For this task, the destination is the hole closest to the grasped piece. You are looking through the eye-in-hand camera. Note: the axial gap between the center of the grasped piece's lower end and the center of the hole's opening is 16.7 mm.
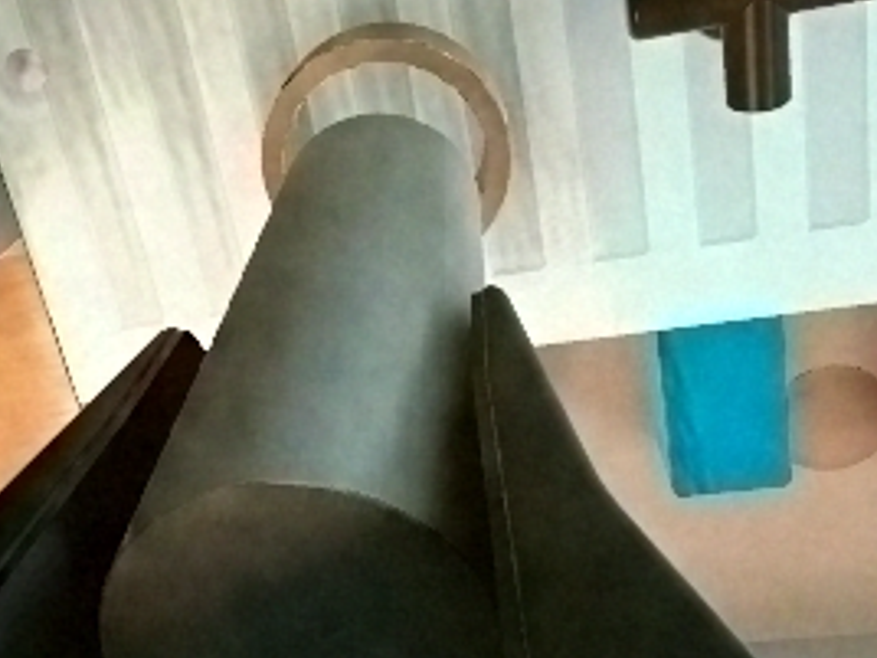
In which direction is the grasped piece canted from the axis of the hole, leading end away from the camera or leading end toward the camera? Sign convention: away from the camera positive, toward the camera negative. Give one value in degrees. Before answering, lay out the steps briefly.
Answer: If it were straight, the grasped piece would be seen about 20° from end-on
It's seen about 21° from end-on
Its back end leans 21 - 20 = 1° away from the camera, so its leading end points toward the camera
=> -1

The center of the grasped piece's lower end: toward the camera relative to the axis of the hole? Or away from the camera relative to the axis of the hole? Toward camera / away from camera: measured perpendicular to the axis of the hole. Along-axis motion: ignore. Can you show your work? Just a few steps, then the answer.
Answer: Leading end at (380, 208), hole at (384, 164)
Gap along the axis ≈ 16.7 mm
Pushed straight in, it lands at (386, 173)
Its miss has a component of 8.3 px away from the camera
Scale that way ≈ 5.94 px/mm
Offset = 8.3 / 5.94 = 1.4 mm
=> Away

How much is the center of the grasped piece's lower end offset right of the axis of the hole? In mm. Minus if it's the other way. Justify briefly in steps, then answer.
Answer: Leading end at (380, 208), hole at (384, 164)
Gap along the axis ≈ 16.7 mm
Pushed straight in, it lands at (386, 173)
Its miss has a component of 3.6 px right
Scale that way ≈ 6.21 px/mm
Offset = 3.6 / 6.21 = 0.6 mm
=> 0.6
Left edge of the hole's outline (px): (283, 146)
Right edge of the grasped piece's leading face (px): (477, 226)
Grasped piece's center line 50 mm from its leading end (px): (349, 378)
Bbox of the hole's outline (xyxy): [283, 62, 485, 257]
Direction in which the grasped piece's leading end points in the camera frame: [0.12, -0.40, 0.91]
